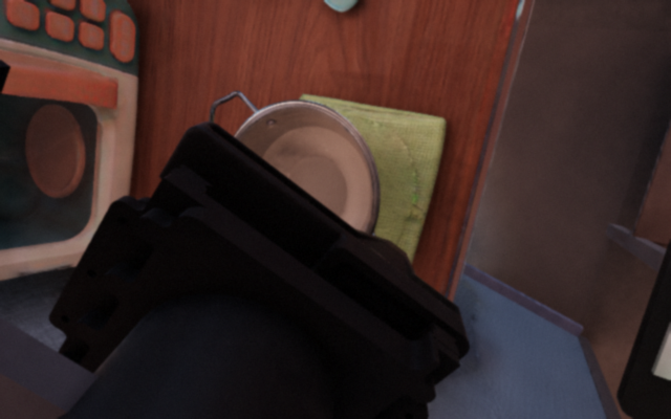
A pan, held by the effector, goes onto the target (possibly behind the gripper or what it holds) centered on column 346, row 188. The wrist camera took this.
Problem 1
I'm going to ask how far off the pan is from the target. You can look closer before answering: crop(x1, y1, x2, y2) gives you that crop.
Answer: crop(170, 29, 560, 419)
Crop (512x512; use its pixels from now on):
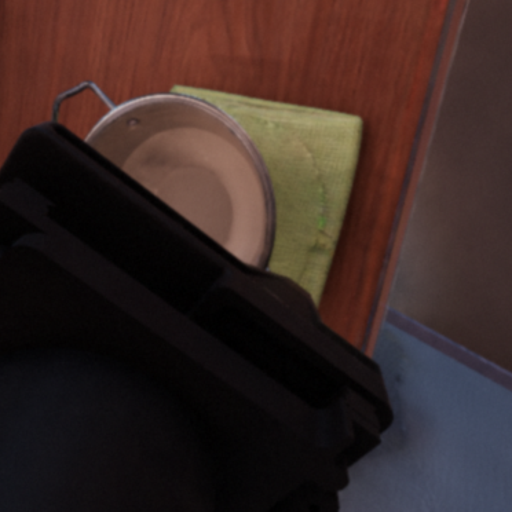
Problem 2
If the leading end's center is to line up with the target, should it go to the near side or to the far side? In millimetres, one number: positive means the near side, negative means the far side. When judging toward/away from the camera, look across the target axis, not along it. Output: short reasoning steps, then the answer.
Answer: Leading end at x=192, y=212, target at x=232, y=209
Gap along the axis ≈ 30.0 mm
Pushed straight on, it lands at x=220, y=209
Its miss has a component of 12.1 px to the far side
Scale that way ≈ 1.79 px/mm
Offset = 12.1 / 1.79 = 6.8 mm
=> +6.8
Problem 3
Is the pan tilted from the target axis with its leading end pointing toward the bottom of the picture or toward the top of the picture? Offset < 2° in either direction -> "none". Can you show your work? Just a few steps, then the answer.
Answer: Leading end at x=192, y=212
10 mm back along its center line: x=182, y=213
If it were straight, that would be at x=182, y=213
The difference has a component of 0.1 px toward the bottom of the picture
At about 2.27 px/mm, that's 0.1 / 2.27 = 0.0 mm
Its tail end leans asin(0.0 / 10) = 0° that way
=> none
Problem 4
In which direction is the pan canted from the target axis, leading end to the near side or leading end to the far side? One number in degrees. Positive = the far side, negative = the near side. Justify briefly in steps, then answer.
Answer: If it were straight, the pan would be seen about 28° from end-on
It's seen about 28° from end-on
Its tail end leans 28 - 28 = 0°
=> 0
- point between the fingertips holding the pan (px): x=262, y=321
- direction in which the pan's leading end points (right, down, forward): [0.42, -0.09, 0.90]
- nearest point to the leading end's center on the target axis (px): x=205, y=212
